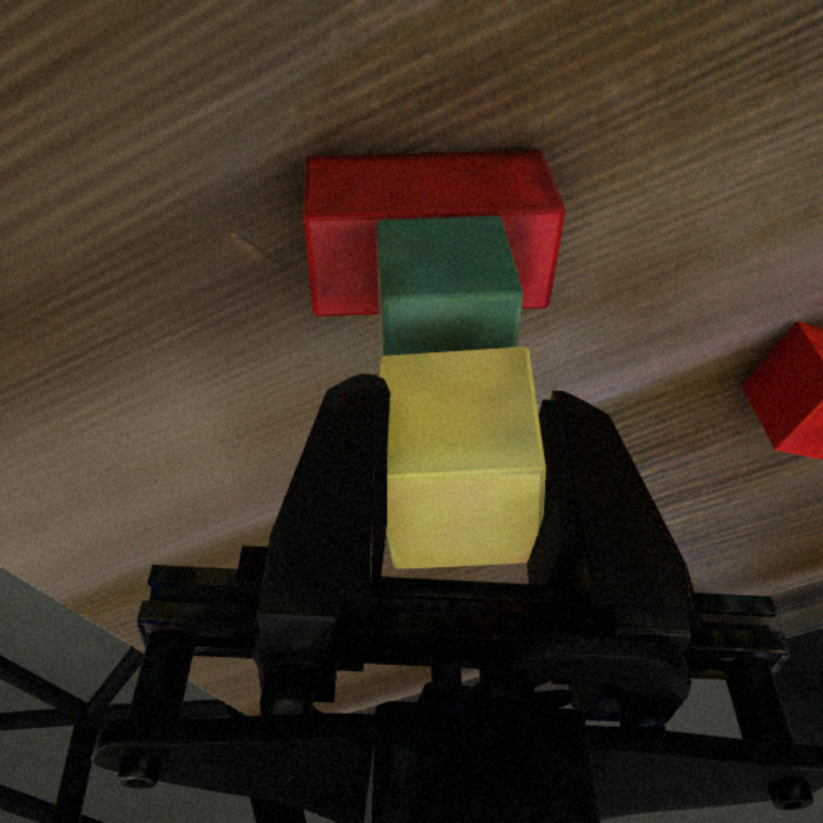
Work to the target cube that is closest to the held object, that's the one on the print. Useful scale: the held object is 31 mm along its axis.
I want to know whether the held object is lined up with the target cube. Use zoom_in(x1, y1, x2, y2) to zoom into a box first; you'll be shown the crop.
zoom_in(250, 220, 680, 650)
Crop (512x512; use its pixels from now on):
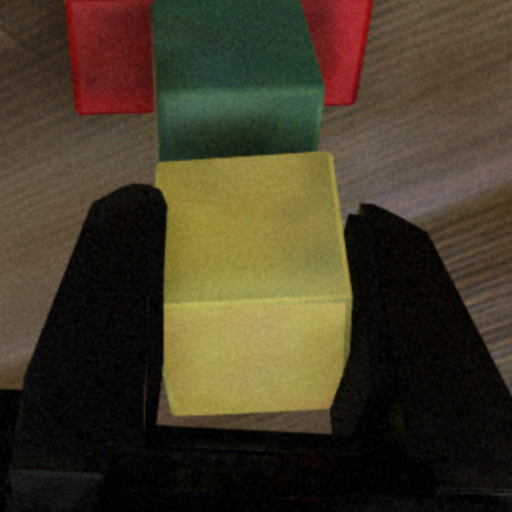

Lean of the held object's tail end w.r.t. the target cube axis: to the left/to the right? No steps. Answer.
left

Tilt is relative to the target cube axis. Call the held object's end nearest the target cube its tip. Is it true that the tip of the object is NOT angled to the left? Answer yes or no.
yes

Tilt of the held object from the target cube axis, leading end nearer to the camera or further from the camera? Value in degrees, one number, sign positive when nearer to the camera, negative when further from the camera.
1

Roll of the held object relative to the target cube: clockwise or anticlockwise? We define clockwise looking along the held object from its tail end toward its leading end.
anticlockwise

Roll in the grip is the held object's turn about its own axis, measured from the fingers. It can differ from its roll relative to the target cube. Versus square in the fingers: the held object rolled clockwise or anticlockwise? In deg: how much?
10° anticlockwise

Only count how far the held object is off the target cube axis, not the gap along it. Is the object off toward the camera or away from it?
away

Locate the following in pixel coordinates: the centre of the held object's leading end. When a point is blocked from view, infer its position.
(247, 215)

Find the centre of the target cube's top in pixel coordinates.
(239, 156)

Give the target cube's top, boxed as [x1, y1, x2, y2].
[156, 87, 328, 218]

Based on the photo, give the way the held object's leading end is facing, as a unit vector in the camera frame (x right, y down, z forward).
[0.01, -0.73, 0.68]

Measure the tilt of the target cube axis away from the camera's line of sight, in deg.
42

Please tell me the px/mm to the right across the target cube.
5.6

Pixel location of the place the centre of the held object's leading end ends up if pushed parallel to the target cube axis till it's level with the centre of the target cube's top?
(240, 170)

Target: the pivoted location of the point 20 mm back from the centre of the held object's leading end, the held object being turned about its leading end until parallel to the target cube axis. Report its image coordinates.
(261, 304)

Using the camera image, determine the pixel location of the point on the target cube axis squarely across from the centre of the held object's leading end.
(246, 202)
